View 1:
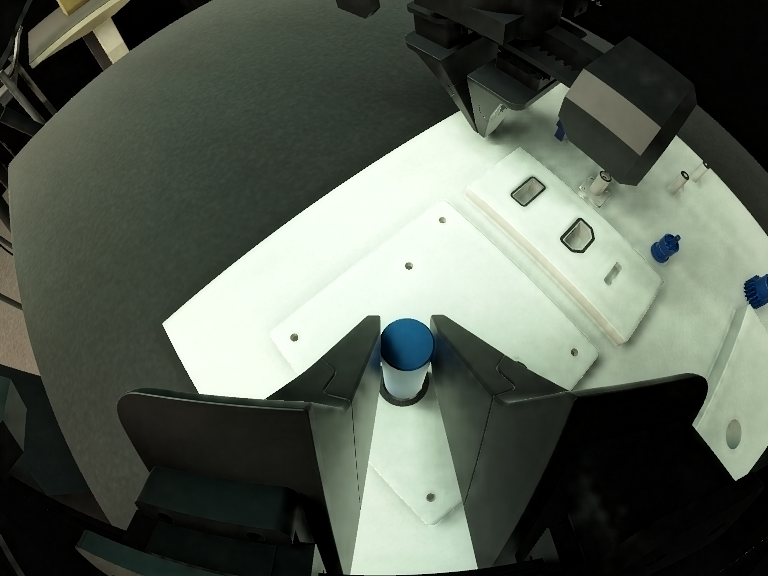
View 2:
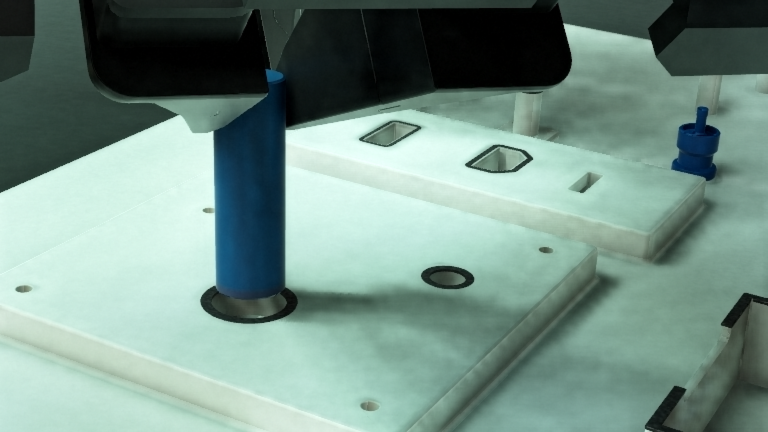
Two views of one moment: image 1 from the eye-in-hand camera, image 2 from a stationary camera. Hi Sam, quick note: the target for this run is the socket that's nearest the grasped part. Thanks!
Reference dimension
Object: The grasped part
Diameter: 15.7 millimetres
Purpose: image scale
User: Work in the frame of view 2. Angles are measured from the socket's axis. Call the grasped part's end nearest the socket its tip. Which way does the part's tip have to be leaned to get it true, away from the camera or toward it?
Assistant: Away
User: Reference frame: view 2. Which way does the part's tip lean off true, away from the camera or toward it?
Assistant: Toward
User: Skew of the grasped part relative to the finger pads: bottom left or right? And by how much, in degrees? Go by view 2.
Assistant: 2 deg right
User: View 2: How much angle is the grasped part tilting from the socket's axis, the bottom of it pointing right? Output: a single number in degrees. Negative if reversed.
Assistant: 1
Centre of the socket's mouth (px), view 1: (402, 380)
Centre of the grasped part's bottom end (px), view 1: (403, 379)
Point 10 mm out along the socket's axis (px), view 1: (403, 377)
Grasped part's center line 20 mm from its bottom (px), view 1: (404, 368)
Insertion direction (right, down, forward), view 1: [0.03, 0.37, 0.93]
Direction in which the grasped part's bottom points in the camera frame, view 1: [0.03, 0.45, 0.89]
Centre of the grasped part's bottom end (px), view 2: (250, 287)
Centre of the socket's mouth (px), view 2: (249, 300)
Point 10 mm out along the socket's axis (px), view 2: (249, 261)
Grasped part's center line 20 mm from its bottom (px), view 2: (250, 203)
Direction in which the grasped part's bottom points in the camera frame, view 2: [-0.02, 0.95, 0.32]
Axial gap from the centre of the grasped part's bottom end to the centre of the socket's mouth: 3.3 mm
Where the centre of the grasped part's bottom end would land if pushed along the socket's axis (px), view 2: (250, 300)
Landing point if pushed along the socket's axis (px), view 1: (403, 380)
